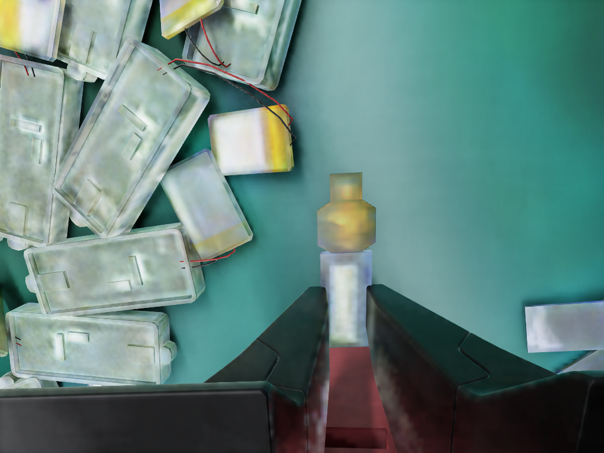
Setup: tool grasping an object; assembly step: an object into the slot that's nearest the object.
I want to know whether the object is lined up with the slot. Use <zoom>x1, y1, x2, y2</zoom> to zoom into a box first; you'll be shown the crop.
<zoom>200, 133, 520, 453</zoom>
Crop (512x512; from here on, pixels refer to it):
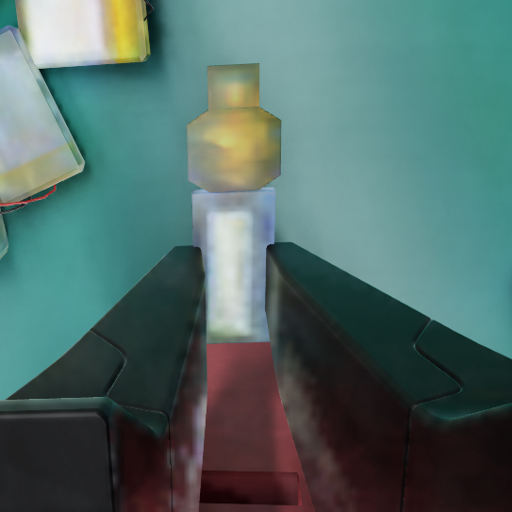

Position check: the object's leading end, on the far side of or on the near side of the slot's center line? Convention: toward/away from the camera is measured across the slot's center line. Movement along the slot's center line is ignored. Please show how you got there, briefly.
Leading end at (233, 340), slot at (237, 487)
Gap along the axis ≈ 16.6 mm
Pushed straight in, it lands at (237, 437)
Its miss has a component of 49.2 px to the far side
Scale that way ≈ 4.01 px/mm
Offset = 49.2 / 4.01 = 12.3 mm
=> Far side

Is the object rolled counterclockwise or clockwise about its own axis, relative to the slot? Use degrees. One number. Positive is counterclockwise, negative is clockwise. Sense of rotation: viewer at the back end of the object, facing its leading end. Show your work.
Across its leading end, its midline runs from (195, 342) to (271, 339)
Matched to the slot, that would run from (195, 339) to (271, 341)
So it's rolled about 7° counterclockwise
=> 7

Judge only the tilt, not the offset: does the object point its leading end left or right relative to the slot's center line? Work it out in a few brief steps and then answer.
Leading end at (233, 340)
30 mm back along its center line: (232, 161)
If it were straight, that would be at (224, 151)
The difference has a component of 6.6 px right
At about 6.95 px/mm, that's 6.6 / 6.95 = 0.9 mm
Its back end leans asin(0.9 / 30) = 2° that way, so its leading end points left
=> Left

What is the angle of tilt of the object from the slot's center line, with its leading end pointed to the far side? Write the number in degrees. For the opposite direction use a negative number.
10

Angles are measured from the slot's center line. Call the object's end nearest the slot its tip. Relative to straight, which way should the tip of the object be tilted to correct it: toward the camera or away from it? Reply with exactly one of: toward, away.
toward

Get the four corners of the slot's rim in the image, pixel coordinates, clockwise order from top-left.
(178, 469), (298, 472), (301, 505), (173, 502)

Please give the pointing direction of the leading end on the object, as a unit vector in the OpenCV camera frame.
[0.04, 0.94, 0.35]

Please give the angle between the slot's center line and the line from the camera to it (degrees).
54

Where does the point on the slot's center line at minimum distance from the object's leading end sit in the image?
(232, 379)

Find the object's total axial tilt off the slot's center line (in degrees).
10

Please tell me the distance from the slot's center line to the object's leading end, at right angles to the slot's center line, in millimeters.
12.3
